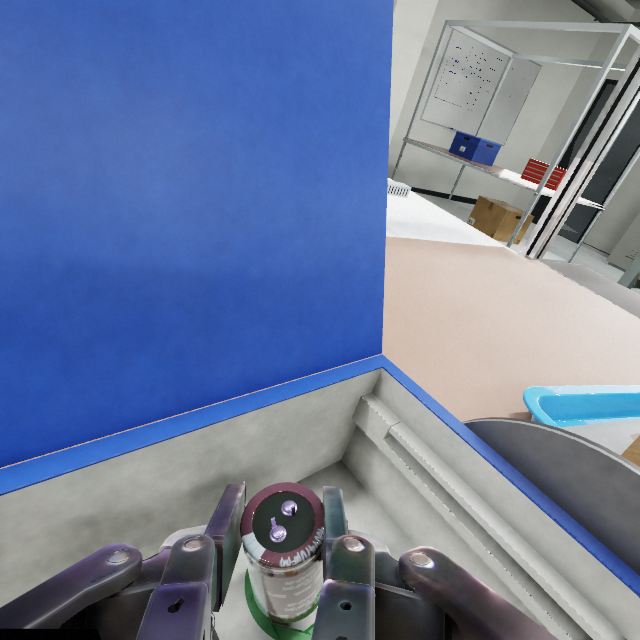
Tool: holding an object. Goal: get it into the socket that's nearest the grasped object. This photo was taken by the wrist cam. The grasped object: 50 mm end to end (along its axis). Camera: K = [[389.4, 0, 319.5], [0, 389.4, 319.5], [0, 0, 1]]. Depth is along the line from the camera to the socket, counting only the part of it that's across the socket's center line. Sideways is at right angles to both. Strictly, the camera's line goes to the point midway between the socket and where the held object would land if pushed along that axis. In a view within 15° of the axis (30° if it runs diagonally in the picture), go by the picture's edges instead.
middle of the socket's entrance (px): (295, 582)
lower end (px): (289, 580)
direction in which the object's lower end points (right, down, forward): [0.00, 0.83, 0.55]
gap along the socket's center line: 6.2 mm
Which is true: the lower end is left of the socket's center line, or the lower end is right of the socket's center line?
left
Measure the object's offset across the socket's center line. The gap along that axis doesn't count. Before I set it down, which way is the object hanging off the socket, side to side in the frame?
Left
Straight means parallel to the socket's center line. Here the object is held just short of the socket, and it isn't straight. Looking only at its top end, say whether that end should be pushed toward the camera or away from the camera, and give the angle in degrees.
Away from the camera, 8.5°
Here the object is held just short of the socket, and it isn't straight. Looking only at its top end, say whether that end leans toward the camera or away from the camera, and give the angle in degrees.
Toward the camera, 8.5°
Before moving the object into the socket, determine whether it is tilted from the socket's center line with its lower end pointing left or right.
right
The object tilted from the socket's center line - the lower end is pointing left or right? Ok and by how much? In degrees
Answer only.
right, 13.2 deg
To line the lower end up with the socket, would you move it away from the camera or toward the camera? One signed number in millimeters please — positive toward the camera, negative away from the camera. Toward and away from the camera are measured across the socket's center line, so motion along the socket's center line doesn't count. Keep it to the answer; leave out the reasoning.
-4.0
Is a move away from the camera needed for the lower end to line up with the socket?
yes
